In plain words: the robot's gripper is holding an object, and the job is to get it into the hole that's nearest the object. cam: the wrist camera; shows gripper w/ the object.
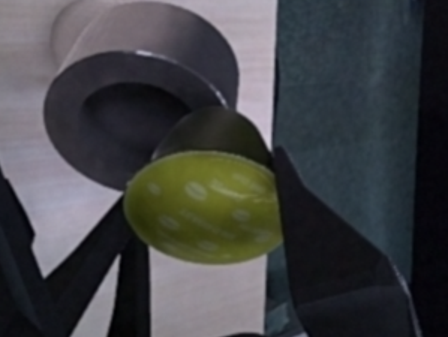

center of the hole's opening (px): (138, 131)
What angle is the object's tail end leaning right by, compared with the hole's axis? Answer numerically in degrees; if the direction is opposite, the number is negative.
1
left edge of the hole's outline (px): (77, 118)
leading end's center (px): (218, 135)
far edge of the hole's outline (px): (131, 173)
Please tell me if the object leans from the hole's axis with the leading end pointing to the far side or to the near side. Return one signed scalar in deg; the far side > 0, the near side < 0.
-1
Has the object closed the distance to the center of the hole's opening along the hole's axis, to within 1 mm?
yes
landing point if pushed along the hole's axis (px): (218, 134)
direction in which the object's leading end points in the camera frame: [0.03, -0.55, 0.84]
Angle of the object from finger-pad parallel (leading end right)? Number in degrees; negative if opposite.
6
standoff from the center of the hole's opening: 0.3 mm
